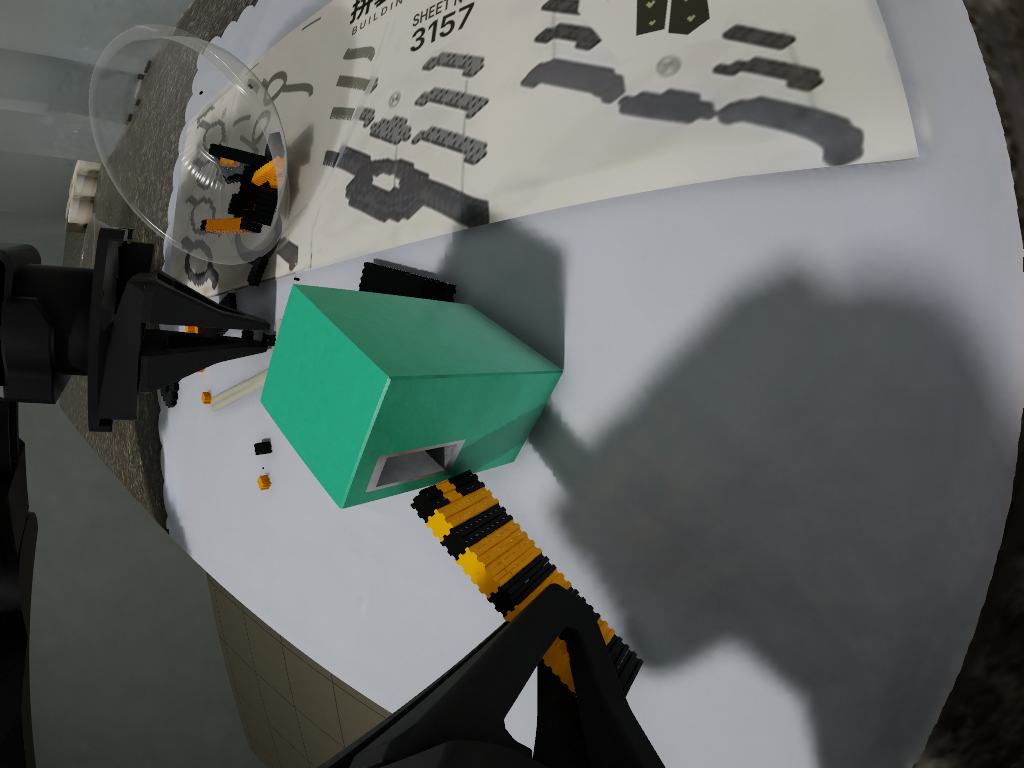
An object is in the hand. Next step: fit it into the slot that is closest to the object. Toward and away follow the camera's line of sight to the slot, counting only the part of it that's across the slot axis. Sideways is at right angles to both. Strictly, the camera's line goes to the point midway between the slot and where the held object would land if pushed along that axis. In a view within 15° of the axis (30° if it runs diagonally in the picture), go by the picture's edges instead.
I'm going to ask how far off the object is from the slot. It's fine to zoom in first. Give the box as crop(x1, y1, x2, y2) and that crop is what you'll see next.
crop(280, 410, 520, 650)
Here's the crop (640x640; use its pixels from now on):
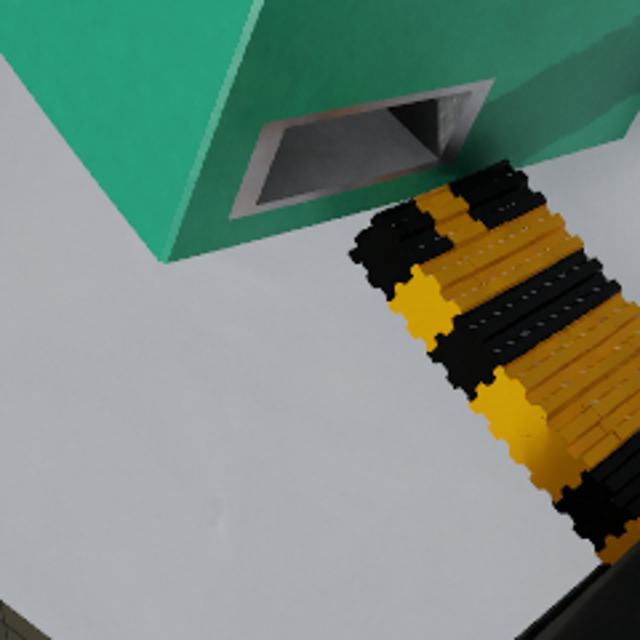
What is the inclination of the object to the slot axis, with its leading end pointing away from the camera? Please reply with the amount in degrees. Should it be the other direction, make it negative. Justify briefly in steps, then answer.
If it were straight, the object would be seen about 64° from end-on
It's seen about 77° from end-on
Its rear end leans 77 - 64 = 13° farther from the camera, so its leading end points closer to the camera
Answer: -13
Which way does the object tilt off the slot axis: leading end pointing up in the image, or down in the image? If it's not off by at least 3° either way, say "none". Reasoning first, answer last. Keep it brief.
Leading end at [429, 201]
30 mm back along its center line: [614, 422]
If it were straight, that would be at [632, 394]
The difference has a component of 34.2 px down in the image
At about 10.04 px/mm, that's 34.2 / 10.04 = 3.4 mm
Its rear end leans asin(3.4 / 30) = 7° that way, so its leading end points up in the image
Answer: Up
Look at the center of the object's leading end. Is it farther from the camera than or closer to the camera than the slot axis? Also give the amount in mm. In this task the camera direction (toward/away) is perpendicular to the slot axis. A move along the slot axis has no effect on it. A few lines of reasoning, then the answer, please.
Leading end at [429, 201], slot at [369, 145]
Gap along the axis ≈ 2.3 mm
Pushed straight in, it lands at [415, 187]
Its miss has a component of 62.2 px farther from the camera
Scale that way ≈ 4.61 px/mm
Offset = 62.2 / 4.61 = 13.5 mm
Answer: Farther, 13.5 mm
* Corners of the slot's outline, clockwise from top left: [285, 127], [473, 90], [438, 160], [254, 206]
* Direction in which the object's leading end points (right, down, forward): [-0.65, -0.71, 0.28]
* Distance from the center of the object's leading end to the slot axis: 13.5 mm
